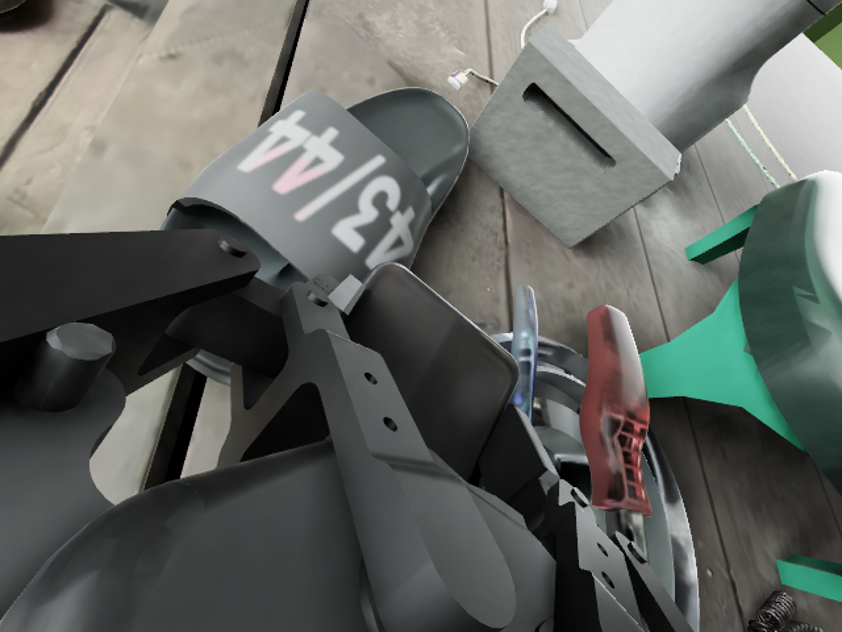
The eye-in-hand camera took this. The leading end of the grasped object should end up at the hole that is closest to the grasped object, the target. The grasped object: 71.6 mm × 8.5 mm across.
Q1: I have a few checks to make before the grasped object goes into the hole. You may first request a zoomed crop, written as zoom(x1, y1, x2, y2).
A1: zoom(322, 30, 842, 550)
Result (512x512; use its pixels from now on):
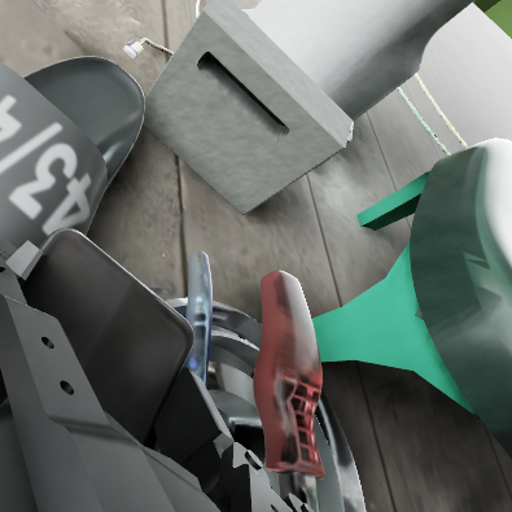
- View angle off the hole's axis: 25 degrees
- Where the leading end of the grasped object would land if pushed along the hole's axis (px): (247, 99)
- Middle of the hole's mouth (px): (242, 98)
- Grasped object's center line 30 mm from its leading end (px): (92, 341)
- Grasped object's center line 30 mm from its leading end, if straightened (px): (94, 337)
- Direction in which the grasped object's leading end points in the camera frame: [0.52, -0.77, 0.37]
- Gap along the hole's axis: 169 mm
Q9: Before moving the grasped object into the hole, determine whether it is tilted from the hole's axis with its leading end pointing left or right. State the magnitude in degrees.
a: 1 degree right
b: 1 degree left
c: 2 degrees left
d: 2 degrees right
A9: d
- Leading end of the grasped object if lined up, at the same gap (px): (126, 275)
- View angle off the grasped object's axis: 65 degrees
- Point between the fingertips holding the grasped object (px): (99, 330)
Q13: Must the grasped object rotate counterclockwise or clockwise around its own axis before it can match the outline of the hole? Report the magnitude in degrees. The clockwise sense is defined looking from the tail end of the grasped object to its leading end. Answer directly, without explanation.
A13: Counterclockwise, 4 degrees
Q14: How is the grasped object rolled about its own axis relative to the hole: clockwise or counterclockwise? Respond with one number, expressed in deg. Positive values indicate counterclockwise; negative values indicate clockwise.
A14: -4
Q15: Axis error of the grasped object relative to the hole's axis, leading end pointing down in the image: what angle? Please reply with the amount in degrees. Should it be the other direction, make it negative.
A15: -10
